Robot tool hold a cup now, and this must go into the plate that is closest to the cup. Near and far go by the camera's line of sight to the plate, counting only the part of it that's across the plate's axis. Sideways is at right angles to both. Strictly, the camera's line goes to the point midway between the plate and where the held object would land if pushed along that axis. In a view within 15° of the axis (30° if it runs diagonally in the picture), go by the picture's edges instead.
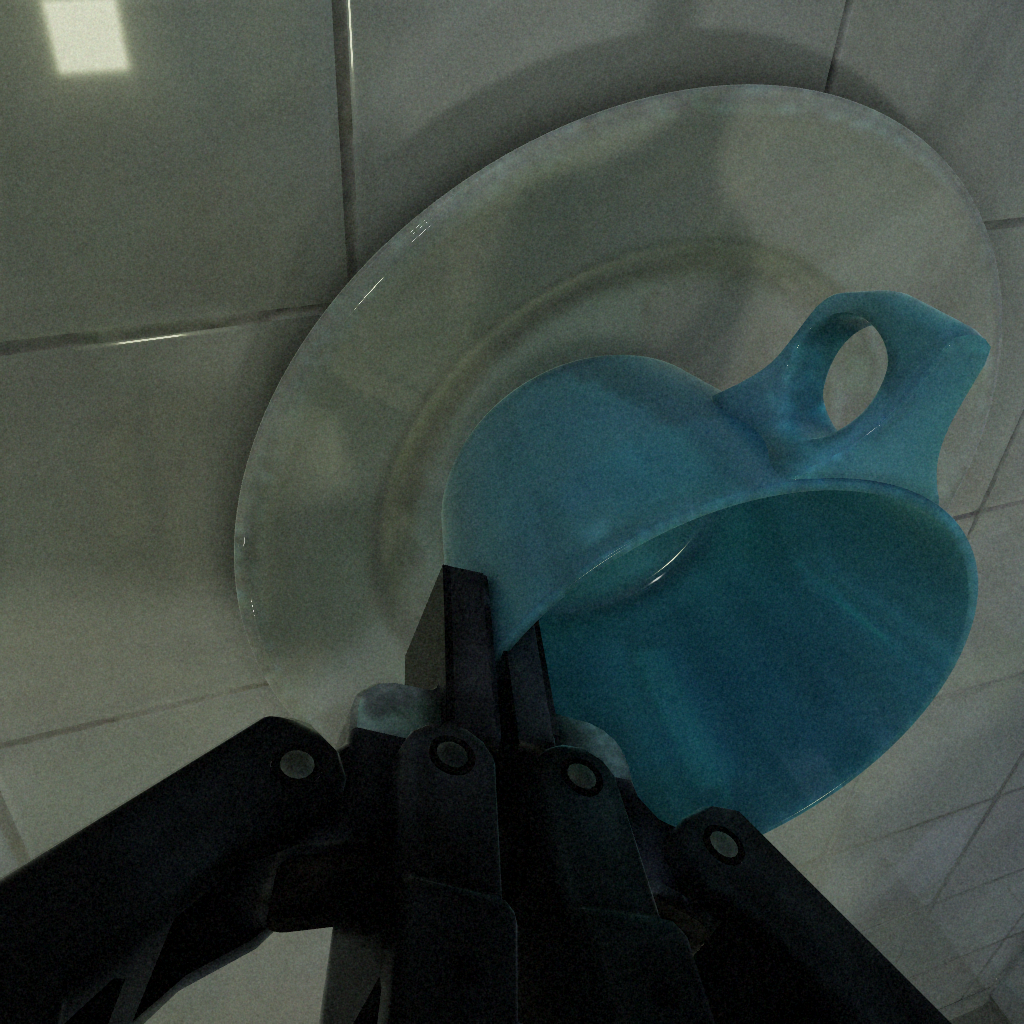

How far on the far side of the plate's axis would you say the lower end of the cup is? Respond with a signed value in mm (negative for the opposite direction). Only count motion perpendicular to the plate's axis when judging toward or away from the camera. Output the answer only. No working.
-38

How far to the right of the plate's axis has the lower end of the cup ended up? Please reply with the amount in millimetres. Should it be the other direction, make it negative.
-9

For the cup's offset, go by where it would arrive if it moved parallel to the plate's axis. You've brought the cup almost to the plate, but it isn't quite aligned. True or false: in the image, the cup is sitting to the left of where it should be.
True

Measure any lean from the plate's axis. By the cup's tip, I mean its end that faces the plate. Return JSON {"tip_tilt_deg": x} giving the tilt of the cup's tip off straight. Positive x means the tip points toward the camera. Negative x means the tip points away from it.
{"tip_tilt_deg": -2.6}

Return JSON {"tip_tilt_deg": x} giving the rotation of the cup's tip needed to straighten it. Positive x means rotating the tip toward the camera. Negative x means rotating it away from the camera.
{"tip_tilt_deg": 2.6}

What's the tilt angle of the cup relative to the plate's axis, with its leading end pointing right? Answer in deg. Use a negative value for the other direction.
+2.0

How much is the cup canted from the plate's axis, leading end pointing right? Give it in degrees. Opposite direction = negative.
+2.0

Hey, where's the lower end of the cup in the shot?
[589, 487]

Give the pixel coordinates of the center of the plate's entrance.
[655, 516]

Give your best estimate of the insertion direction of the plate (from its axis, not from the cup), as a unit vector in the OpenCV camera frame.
[-0.36, -0.60, 0.72]

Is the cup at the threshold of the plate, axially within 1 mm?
No

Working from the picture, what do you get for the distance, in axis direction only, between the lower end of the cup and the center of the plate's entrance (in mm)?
15 mm

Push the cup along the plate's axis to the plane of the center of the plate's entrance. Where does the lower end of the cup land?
[562, 449]

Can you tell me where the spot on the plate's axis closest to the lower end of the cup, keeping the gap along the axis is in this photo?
[684, 552]
